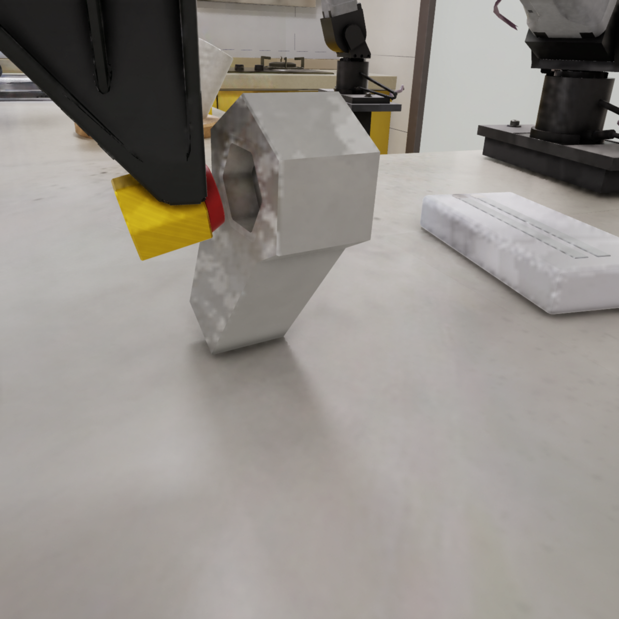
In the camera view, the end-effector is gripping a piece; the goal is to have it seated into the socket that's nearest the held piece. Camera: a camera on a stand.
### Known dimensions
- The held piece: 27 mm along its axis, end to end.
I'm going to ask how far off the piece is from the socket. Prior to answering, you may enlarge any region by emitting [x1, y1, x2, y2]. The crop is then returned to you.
[90, 90, 300, 300]
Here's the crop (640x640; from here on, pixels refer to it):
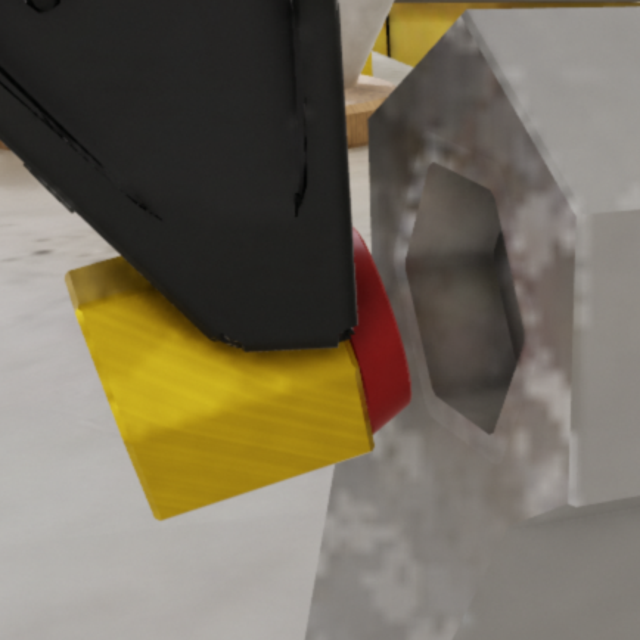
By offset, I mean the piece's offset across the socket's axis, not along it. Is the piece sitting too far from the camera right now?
Yes
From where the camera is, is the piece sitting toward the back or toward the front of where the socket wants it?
back
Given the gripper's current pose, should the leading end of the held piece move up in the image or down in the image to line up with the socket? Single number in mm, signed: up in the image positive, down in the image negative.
0.6
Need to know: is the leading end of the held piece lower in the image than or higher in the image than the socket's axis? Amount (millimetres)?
0.6 mm lower
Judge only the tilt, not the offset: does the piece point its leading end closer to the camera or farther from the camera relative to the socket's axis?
Closer
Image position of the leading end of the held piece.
x=380, y=314
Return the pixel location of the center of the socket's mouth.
x=461, y=299
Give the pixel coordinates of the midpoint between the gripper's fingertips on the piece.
x=204, y=346
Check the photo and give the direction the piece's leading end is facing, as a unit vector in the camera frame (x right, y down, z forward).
[0.91, -0.34, 0.23]
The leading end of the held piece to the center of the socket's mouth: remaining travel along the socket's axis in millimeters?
6.8 mm
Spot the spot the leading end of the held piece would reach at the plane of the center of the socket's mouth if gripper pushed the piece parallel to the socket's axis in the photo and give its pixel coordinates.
x=444, y=307
